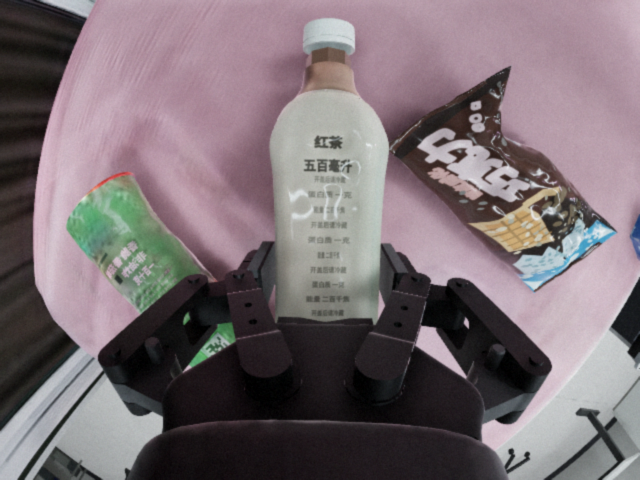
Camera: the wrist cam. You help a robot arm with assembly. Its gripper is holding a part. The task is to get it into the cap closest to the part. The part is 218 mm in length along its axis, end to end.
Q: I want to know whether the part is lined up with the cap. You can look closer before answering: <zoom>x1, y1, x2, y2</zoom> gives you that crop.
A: <zoom>250, 20, 420, 190</zoom>
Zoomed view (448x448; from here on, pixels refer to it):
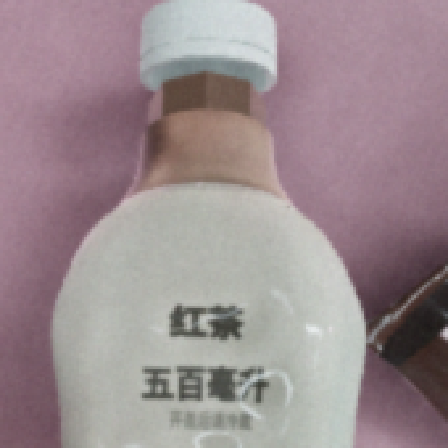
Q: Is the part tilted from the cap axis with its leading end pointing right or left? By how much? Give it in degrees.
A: 0°
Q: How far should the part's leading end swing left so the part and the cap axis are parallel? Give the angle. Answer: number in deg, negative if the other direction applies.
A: 0
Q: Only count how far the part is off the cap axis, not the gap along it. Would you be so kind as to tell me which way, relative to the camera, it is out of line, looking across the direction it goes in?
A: Toward the camera
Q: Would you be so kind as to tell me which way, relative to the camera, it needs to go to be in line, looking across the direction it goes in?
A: Away from the camera
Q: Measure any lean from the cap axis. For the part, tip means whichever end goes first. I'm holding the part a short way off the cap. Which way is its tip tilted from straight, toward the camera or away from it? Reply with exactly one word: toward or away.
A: away
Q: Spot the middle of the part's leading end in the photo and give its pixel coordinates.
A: (207, 102)
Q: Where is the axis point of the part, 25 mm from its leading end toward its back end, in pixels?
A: (206, 197)
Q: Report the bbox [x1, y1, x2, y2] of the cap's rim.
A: [149, 58, 267, 98]
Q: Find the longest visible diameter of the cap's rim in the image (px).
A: 119 px
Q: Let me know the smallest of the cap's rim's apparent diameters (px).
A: 39 px
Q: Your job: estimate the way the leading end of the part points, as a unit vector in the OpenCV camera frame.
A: [0.01, -1.00, -0.07]
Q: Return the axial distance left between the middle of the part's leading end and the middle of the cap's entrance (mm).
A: 7 mm
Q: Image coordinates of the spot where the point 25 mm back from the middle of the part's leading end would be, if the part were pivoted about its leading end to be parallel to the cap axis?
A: (206, 206)
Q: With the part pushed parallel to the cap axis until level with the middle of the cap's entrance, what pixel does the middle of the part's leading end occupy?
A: (207, 74)
